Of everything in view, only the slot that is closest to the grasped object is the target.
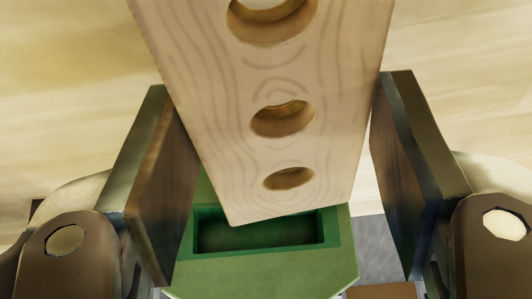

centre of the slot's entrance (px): (258, 227)
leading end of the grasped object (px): (288, 203)
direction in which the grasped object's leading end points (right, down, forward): [0.09, 0.49, 0.87]
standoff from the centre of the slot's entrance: 11 mm
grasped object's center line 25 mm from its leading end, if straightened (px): (294, 174)
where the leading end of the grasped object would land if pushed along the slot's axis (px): (285, 213)

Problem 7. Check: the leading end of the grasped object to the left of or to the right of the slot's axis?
right

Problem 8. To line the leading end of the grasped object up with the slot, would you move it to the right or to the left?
left

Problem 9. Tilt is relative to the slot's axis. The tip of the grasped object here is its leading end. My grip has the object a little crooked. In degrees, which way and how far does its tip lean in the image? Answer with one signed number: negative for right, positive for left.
-7°

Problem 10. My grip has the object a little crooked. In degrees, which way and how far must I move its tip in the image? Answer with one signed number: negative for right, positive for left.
7°

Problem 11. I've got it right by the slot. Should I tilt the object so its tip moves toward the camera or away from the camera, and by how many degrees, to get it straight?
Tip away from the camera, 2°

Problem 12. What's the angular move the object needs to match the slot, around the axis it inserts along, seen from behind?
6 degrees clockwise

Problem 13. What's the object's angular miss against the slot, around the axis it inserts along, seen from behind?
6 degrees counterclockwise

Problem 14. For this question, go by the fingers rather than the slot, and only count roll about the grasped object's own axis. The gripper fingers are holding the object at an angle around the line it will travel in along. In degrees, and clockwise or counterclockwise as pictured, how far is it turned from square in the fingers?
9 degrees, counterclockwise

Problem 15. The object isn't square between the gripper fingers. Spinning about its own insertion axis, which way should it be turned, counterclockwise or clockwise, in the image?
clockwise

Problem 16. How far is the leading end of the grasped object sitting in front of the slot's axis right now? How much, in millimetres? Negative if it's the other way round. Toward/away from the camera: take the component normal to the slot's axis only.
-7
